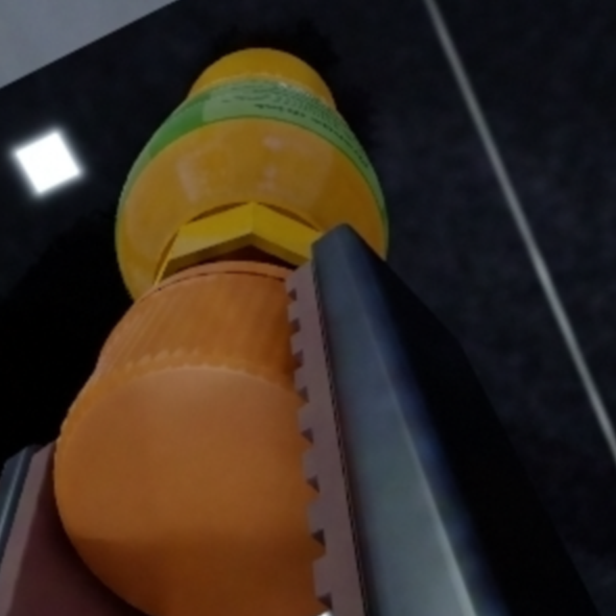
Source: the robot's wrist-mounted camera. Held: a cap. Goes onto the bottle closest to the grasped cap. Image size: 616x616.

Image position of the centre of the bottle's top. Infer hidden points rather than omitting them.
(245, 337)

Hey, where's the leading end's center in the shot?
(247, 398)

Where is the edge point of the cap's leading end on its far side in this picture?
(241, 520)

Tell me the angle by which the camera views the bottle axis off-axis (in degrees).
25.4°

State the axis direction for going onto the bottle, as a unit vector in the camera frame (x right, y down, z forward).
[-0.02, -0.25, 0.97]

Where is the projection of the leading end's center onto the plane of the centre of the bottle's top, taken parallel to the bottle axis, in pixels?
(250, 351)

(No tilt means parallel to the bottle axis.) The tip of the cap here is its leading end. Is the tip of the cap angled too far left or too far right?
Too far right

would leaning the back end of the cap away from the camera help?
no

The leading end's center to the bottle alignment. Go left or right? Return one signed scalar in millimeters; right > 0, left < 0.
-0.7

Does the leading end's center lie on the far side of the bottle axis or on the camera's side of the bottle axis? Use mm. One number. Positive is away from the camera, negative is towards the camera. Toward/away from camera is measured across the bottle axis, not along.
+1.8

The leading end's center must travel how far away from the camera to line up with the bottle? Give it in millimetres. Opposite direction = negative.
-1.8
